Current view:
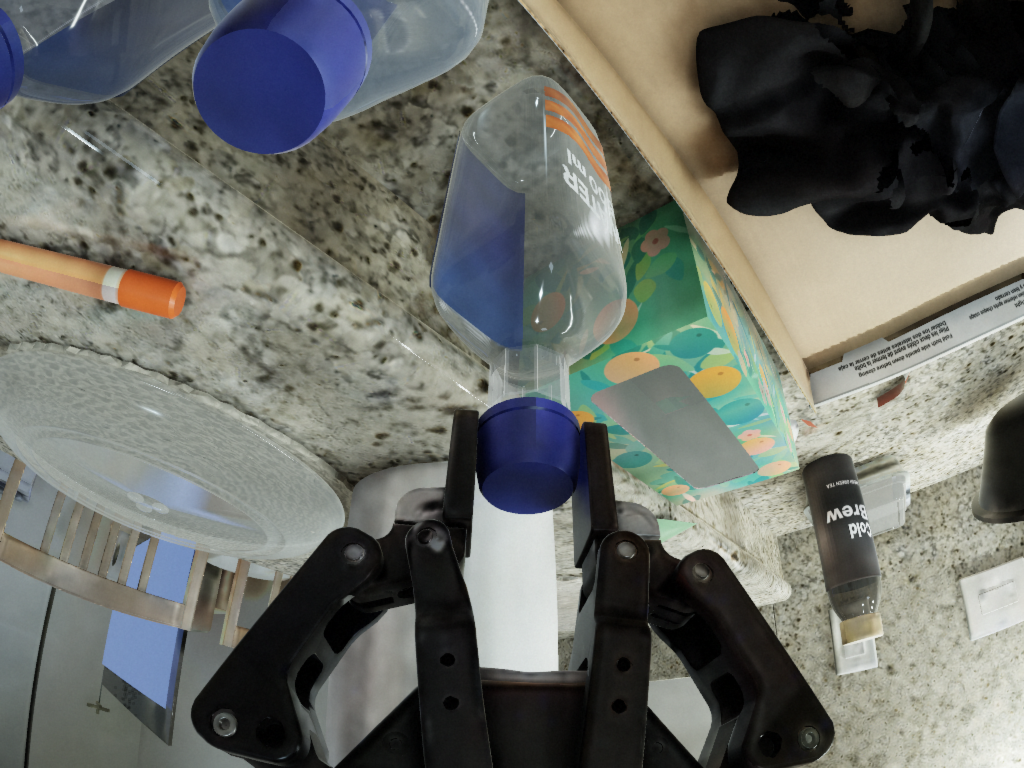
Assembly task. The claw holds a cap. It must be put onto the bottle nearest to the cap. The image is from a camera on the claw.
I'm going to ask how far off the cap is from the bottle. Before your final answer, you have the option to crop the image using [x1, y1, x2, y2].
[430, 320, 640, 530]
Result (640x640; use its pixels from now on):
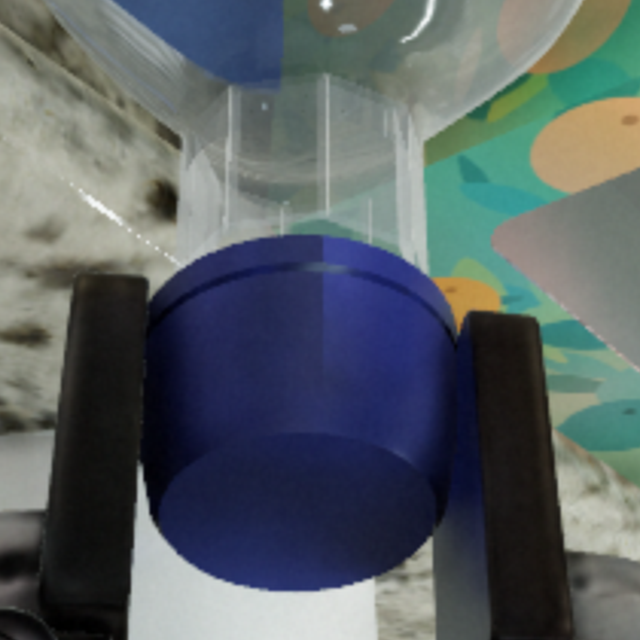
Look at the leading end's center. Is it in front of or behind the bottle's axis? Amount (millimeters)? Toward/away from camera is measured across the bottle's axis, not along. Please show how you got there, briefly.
Leading end at (296, 340), bottle at (302, 282)
Gap along the axis ≈ 6.9 mm
Pushed straight on, it lands at (297, 281)
Its miss has a component of 0.7 px toward the viewer
Scale that way ≈ 5.23 px/mm
Offset = 0.7 / 5.23 = 0.1 mm
Answer: in front, 0.1 mm
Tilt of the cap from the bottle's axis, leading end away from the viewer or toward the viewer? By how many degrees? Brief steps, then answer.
If it were straight, the cap would be seen about 60° from end-on
It's seen about 48° from end-on
Its rear end leans 60 - 48 = 12° toward the viewer, so its leading end points away from the viewer
Answer: away, 12°
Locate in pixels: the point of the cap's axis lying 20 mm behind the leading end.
(298, 504)
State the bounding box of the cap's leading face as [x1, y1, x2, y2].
[137, 226, 456, 438]
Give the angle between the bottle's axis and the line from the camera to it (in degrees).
58°
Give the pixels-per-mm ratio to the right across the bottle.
9.9
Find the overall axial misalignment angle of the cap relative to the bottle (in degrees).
12°
